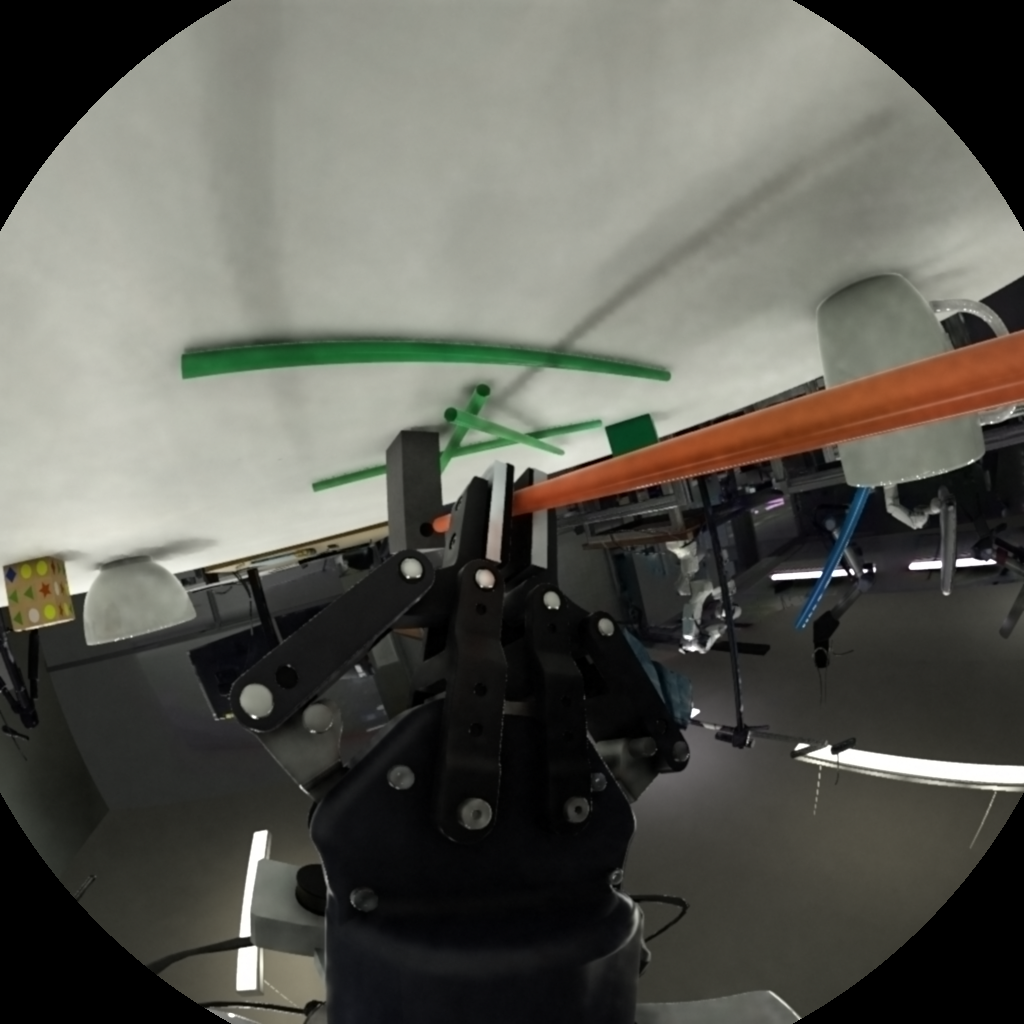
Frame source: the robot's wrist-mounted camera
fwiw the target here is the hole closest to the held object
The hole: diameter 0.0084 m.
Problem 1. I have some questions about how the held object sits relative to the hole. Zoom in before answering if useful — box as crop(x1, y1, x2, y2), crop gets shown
crop(390, 480, 490, 580)
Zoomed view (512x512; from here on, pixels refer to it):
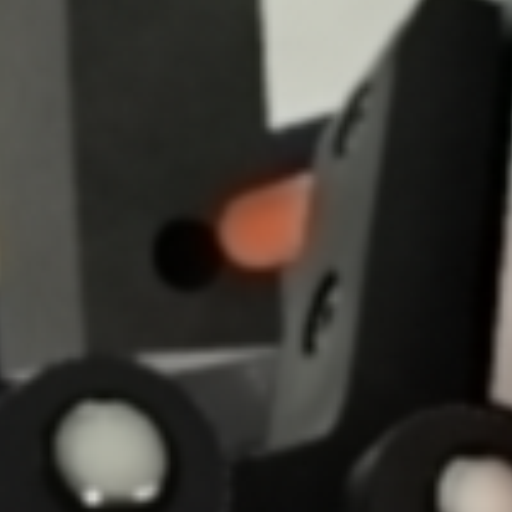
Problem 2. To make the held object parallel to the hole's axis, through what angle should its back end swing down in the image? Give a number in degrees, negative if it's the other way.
-1
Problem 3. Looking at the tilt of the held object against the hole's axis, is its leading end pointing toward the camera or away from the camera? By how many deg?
5 deg away
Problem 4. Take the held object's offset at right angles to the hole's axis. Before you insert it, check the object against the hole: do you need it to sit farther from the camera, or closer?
Closer
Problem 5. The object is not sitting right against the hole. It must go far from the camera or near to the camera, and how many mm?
Near to the camera, by 3.2 mm.
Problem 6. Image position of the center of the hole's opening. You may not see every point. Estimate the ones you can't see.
[188, 255]
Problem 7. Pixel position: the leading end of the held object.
[255, 230]
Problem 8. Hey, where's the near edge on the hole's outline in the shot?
[154, 267]
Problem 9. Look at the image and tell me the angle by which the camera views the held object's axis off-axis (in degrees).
16
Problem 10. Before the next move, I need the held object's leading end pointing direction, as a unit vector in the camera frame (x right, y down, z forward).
[-0.43, 0.10, 0.90]
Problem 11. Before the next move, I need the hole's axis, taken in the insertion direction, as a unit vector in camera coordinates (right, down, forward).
[-0.49, 0.15, 0.86]
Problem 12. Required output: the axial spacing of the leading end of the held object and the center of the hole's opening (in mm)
14.3
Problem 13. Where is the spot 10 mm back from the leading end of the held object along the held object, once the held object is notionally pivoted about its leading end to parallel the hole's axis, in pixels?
[288, 218]
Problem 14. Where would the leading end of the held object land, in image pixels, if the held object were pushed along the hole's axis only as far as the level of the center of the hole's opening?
[213, 245]
